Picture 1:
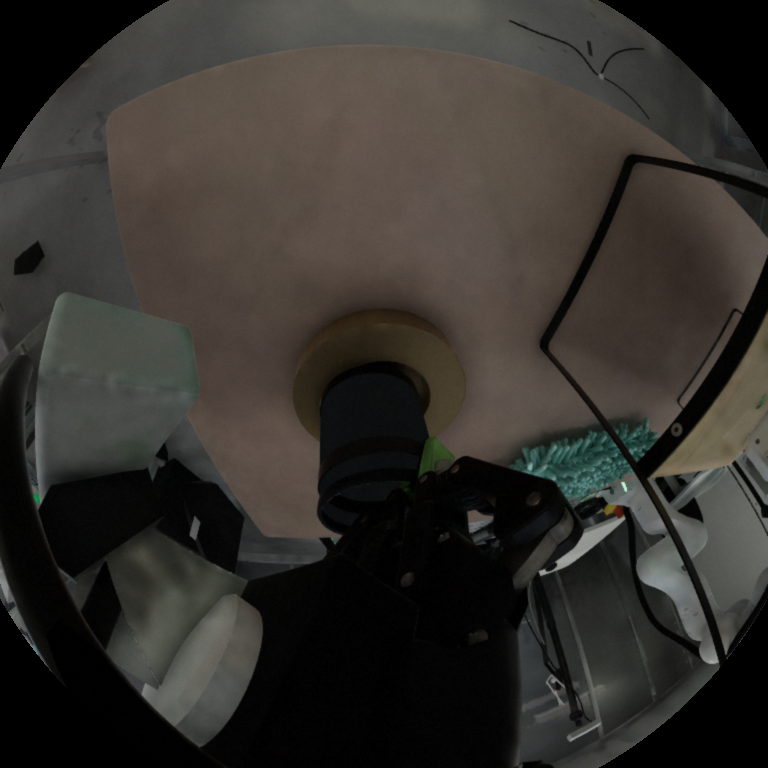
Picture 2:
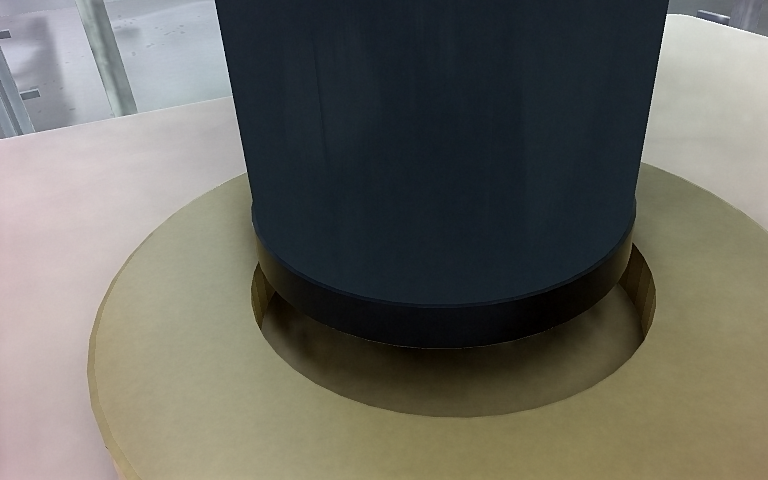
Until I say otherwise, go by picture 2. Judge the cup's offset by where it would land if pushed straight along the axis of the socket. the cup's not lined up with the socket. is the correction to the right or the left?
to the right

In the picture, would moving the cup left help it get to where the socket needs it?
No

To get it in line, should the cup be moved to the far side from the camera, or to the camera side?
To the camera side, 9.8 mm.

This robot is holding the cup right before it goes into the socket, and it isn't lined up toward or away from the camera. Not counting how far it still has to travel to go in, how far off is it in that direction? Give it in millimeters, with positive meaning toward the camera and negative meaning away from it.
-9.8 mm

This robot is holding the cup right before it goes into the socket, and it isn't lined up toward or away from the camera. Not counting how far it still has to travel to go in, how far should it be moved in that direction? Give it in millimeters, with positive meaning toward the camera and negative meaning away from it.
+9.8 mm
